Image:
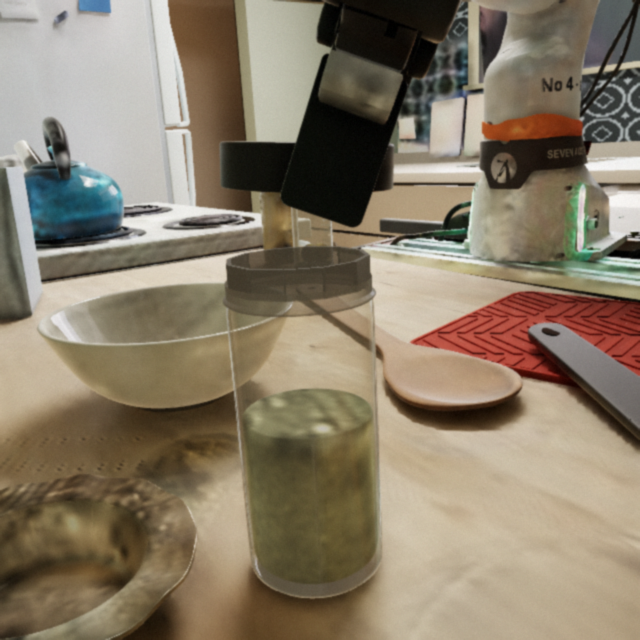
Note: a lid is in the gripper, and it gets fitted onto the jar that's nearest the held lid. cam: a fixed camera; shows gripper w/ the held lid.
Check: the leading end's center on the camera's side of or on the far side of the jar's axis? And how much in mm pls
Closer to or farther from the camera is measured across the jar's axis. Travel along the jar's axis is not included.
1.2 mm to the camera's side

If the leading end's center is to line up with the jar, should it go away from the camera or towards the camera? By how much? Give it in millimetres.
1.2 mm away

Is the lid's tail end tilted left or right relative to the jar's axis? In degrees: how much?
4.0° right

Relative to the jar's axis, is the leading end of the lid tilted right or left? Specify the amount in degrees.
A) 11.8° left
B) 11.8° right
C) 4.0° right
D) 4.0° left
D
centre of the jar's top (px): (297, 256)
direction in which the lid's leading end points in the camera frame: [-0.01, 0.96, 0.27]
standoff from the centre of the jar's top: 20.6 mm
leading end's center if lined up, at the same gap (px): (292, 187)
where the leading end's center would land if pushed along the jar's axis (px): (311, 255)
